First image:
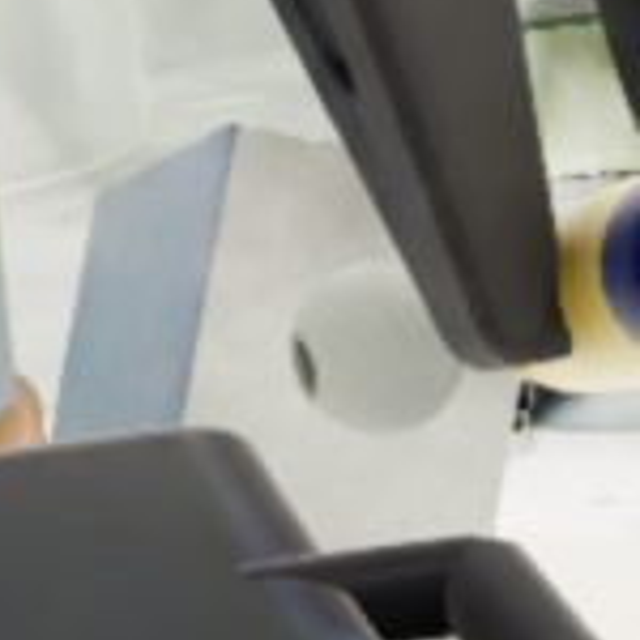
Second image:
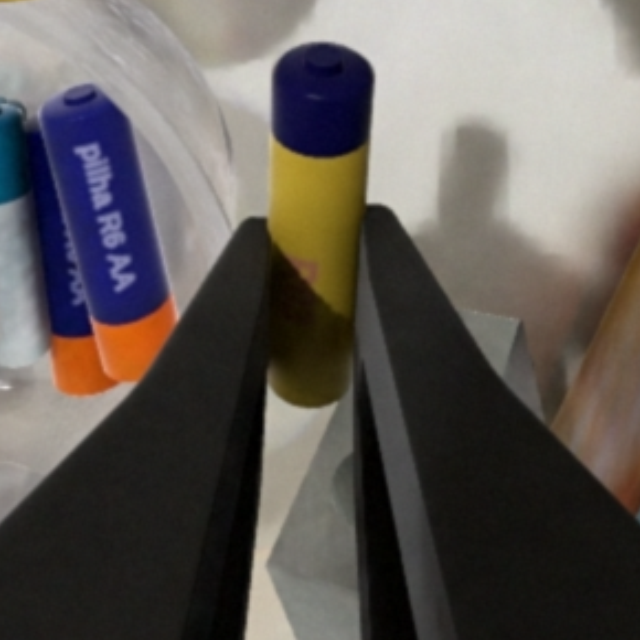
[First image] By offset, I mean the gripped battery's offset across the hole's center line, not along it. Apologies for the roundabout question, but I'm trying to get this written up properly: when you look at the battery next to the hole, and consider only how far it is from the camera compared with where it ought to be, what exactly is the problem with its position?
It's too far from the camera
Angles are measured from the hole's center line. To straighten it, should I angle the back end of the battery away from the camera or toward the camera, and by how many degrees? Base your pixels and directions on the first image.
Away from the camera, 15 degrees
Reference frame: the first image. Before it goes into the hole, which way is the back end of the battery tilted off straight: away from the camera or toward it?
The back end is tilted 15° toward the camera.
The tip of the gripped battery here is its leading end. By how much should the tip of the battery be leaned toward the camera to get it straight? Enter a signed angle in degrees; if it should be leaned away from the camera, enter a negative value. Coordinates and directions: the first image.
15°
